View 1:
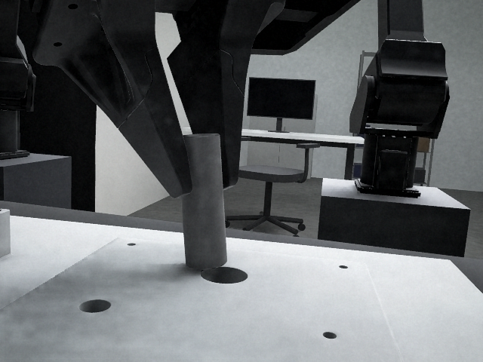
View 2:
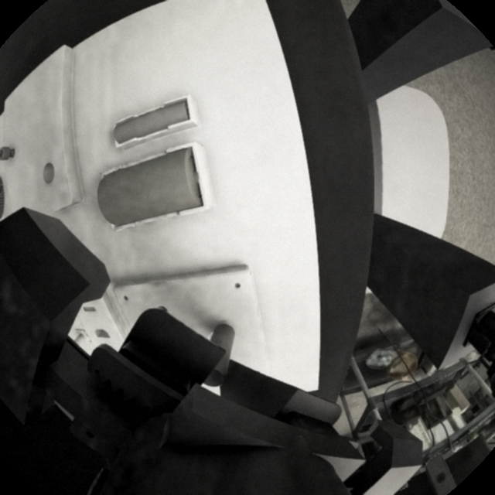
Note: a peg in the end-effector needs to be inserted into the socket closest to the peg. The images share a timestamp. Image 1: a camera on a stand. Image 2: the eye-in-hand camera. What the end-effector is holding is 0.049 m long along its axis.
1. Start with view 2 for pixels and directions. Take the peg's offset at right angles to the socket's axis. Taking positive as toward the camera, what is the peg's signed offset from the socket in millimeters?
+10.0 mm
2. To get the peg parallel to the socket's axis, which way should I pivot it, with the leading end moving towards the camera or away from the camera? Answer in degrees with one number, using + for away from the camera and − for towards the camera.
-5
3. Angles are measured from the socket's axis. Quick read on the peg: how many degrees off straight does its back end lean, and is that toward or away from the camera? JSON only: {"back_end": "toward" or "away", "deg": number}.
{"back_end": "toward", "deg": 5}
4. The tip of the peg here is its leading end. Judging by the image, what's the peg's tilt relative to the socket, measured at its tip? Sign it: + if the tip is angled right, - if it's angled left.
4°
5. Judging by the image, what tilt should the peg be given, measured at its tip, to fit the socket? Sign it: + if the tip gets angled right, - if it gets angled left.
-4°
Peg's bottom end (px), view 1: (206, 262)
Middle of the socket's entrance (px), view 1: (224, 274)
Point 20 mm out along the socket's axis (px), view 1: (227, 221)
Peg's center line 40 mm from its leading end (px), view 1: (199, 159)
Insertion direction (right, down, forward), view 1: [-0.06, 0.99, 0.15]
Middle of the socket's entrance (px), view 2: (219, 339)
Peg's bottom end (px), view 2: (224, 332)
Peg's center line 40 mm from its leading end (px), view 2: (214, 368)
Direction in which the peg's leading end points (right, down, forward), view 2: [0.07, -0.21, 0.98]
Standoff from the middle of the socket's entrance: 1.4 mm
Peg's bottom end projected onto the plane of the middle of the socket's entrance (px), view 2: (224, 331)
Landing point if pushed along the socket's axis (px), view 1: (206, 266)
